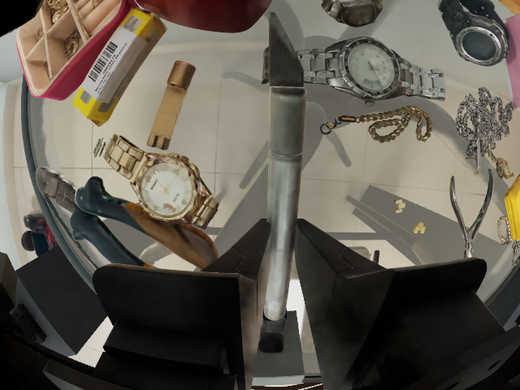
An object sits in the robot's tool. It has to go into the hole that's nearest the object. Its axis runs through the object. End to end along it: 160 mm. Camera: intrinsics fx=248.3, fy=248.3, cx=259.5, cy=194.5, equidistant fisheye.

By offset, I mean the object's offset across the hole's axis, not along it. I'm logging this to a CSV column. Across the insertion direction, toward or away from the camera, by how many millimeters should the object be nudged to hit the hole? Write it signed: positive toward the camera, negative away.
2.3
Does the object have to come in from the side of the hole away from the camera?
Yes
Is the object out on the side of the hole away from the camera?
Yes
